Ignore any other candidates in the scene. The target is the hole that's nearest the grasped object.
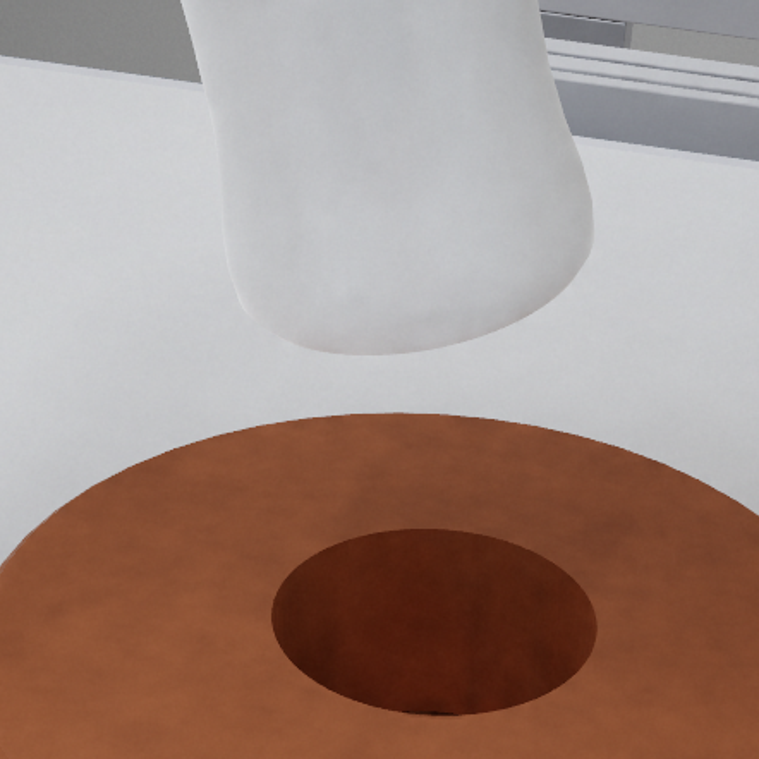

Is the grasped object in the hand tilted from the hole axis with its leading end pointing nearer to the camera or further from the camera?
further
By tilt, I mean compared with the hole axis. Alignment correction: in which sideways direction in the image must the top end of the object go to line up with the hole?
Right
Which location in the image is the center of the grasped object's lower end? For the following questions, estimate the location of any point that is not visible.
(418, 268)
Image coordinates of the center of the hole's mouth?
(436, 614)
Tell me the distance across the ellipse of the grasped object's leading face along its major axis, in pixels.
360 px
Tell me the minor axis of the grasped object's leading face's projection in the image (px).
166 px
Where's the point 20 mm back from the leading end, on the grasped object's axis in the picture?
(367, 26)
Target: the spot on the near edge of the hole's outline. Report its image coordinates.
(433, 715)
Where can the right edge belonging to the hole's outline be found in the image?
(596, 621)
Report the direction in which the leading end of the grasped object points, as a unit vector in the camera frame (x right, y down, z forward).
[0.12, 0.73, 0.67]
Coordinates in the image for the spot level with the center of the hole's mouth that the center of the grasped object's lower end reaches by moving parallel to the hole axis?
(405, 612)
